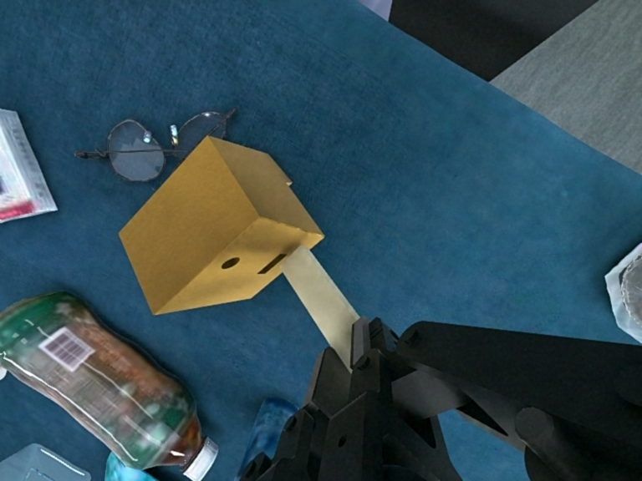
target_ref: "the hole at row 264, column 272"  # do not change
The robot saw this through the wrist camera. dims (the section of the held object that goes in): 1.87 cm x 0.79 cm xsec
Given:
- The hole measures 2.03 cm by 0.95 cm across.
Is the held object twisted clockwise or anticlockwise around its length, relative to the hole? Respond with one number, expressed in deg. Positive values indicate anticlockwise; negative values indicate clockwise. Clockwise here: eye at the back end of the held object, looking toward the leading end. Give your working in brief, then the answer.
Across its leading end, its midline runs from [282, 267] to [304, 246]
Matched to the hole, that would run from [282, 267] to [304, 246]
So it's rolled about 0°
So: 0

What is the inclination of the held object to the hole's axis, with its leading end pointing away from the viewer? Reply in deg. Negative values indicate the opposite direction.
10

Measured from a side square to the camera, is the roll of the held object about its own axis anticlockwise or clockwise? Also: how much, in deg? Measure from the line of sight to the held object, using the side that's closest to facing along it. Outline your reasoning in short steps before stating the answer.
Across its leading end, its midline runs from [282, 267] to [304, 246]
Square to the camera, that would run from [280, 265] to [306, 247]
So it's rolled about 21° anticlockwise
So: anticlockwise, 21 deg

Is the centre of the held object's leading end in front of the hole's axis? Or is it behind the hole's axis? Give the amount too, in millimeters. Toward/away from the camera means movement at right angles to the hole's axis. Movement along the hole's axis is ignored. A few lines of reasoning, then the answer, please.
Leading end at [293, 256], hole at [272, 264]
Gap along the axis ≈ 5.4 mm
Pushed straight in, it lands at [288, 249]
Its miss has a component of 3.5 px toward the viewer
Scale that way ≈ 0.54 px/mm
Offset = 3.5 / 0.54 = 6.5 mm
So: in front, 6.5 mm

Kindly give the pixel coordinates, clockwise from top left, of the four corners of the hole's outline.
[256, 274], [280, 253], [287, 254], [265, 273]

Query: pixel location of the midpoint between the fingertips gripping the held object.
[355, 356]

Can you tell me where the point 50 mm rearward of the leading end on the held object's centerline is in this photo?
[343, 327]

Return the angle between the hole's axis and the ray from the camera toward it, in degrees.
71 deg

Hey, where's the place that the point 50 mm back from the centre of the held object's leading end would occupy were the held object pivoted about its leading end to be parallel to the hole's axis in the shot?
[341, 330]

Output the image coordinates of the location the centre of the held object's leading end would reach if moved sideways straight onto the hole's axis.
[276, 271]
